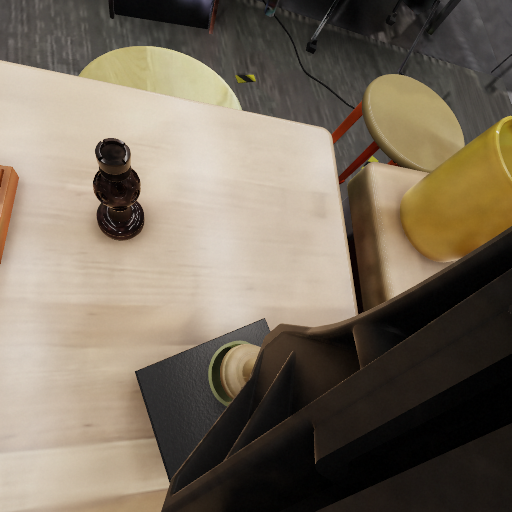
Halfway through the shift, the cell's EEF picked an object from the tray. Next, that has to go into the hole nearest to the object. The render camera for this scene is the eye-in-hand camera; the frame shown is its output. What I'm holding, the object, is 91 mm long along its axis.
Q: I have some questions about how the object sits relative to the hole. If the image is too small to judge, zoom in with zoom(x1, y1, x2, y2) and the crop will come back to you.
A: zoom(190, 310, 310, 430)
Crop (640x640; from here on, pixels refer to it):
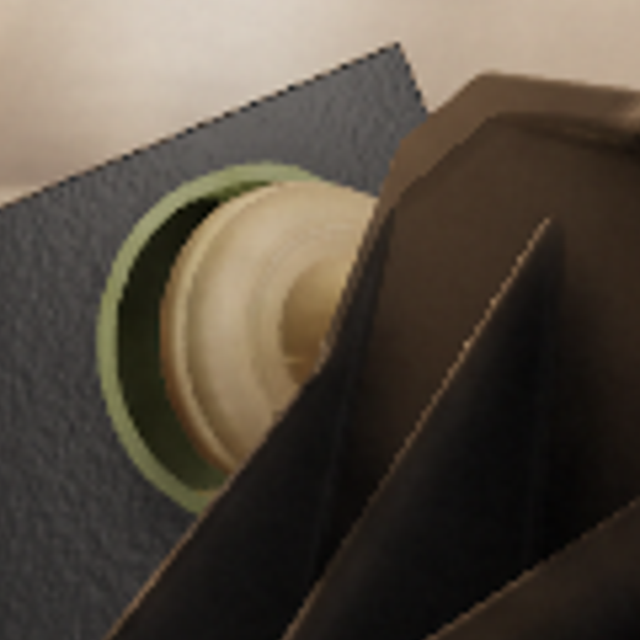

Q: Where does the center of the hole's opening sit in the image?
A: (264, 340)

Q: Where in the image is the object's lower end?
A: (290, 337)

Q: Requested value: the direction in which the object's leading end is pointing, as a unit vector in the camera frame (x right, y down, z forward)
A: [-0.46, 0.32, 0.83]

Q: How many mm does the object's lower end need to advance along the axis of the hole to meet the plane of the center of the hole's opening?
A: 4 mm

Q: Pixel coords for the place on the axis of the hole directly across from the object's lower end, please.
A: (276, 340)

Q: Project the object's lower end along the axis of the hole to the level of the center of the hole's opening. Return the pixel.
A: (279, 337)

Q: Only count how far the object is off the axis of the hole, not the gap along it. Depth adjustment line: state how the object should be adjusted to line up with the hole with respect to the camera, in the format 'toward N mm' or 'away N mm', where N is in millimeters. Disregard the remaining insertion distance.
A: toward 2 mm

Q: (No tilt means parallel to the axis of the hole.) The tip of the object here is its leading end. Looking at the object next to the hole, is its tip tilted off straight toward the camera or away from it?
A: Its tip is tilted off toward the camera.

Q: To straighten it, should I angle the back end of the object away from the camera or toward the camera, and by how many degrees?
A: Toward the camera, 9 degrees
